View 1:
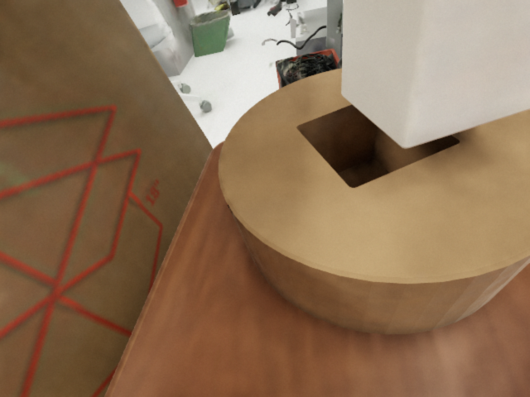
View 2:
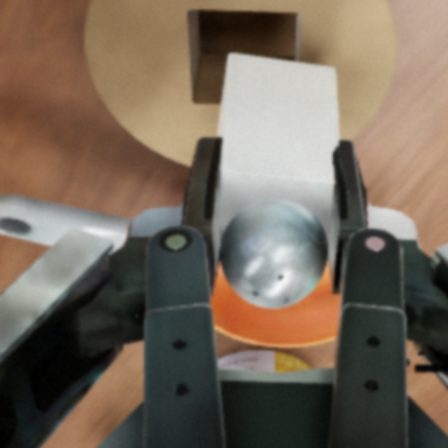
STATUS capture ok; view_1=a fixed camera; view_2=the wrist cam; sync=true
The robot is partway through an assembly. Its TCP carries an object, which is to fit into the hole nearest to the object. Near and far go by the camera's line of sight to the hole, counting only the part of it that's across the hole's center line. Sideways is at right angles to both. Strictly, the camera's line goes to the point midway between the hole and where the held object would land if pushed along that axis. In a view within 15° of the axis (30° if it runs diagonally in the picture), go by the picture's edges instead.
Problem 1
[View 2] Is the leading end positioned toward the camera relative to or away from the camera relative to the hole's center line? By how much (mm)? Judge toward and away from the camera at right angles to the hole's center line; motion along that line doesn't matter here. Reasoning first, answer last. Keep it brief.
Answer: View 2: leading end at [274, 105], hole at [245, 60]
View 1: leading end at [425, 100], hole at [368, 133]
Let g be the gap along the axis, d the offset away from view 2's camera, and s the offset to the right in view 2
s ≈ 9.9 mm
In view 2 it looks 13.9 mm out along the axis: 0.53 g + 0.85 d - 0.03 s = 13.9
In view 1 it looks 8.9 mm out along the axis: 0.81 g - 0.47 d + 0.35 s = 8.9
Solving: g = 12.0 mm, d = 9.2 mm
=> Away, 9.2 mm
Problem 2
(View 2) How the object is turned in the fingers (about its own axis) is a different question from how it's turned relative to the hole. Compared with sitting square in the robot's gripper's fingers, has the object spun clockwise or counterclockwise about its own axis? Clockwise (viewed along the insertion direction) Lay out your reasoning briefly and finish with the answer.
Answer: Across its leading end, its midline runs from [221, 98] to [326, 112]
Square in the fingers, that would run from [221, 104] to [327, 107]
So it's rolled about 7° clockwise
=> Clockwise
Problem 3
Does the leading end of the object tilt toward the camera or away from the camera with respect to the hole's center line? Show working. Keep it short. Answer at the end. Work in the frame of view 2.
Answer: If it were straight, the object would be seen about 36° from end-on
It's seen about 31° from end-on
Its back end leans 36 - 31 = 5° toward the camera, so its leading end points away from the camera
=> Away
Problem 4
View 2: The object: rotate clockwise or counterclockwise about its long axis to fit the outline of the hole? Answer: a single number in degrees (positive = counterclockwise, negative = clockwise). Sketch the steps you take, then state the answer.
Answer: Across its leading end, its midline runs from [221, 98] to [326, 112]
Matched to the hole, that would run from [221, 104] to [327, 106]
So it's rolled about 8° clockwise
=> 8
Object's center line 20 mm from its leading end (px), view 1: [441, 13]
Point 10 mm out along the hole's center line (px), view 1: [371, 105]
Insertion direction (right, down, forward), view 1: [0.19, 0.66, 0.73]
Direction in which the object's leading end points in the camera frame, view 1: [0.22, 0.71, 0.67]
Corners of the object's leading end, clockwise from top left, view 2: [228, 50], [336, 66], [316, 154], [215, 142]
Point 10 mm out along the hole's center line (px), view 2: [244, 77]
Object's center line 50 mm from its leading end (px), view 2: [274, 205]
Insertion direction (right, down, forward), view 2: [-0.09, -0.57, 0.81]
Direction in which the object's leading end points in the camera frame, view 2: [-0.09, -0.51, 0.86]
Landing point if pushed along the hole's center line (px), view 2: [274, 84]
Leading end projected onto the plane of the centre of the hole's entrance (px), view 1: [416, 136]
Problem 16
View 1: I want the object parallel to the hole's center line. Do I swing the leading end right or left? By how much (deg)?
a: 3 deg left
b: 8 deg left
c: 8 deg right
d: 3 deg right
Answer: a
